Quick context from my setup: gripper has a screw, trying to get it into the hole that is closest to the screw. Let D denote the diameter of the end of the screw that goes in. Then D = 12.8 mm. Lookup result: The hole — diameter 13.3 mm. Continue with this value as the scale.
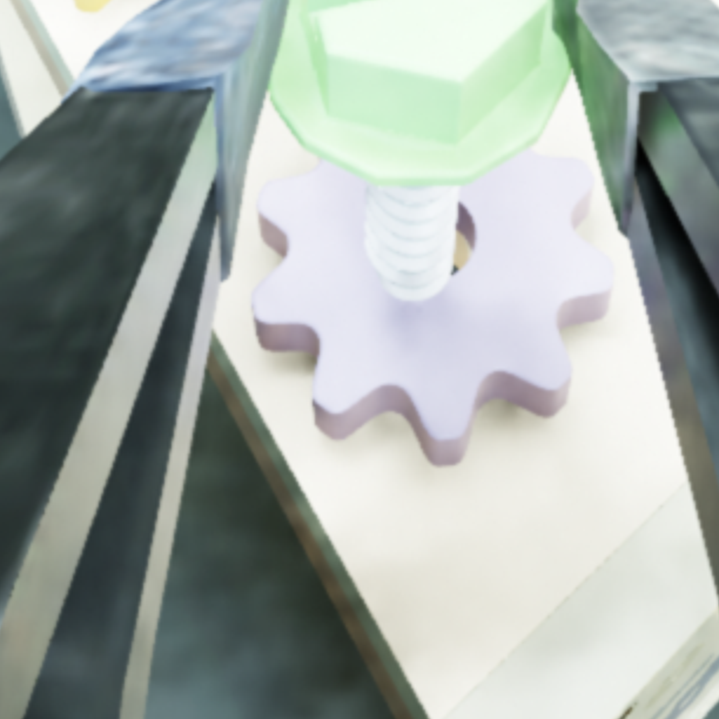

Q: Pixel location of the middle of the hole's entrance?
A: (430, 234)

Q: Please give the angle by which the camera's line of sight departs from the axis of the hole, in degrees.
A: 28.8

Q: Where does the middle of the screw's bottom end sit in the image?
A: (413, 261)

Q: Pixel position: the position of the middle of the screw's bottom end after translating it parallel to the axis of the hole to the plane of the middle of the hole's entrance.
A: (413, 295)

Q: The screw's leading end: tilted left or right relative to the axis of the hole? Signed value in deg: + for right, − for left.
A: -1.3

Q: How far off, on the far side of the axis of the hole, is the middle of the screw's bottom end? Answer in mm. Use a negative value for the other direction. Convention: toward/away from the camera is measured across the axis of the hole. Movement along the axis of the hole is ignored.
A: -9

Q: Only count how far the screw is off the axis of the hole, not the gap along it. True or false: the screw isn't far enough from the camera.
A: True

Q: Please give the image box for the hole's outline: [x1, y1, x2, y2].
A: [385, 191, 475, 279]
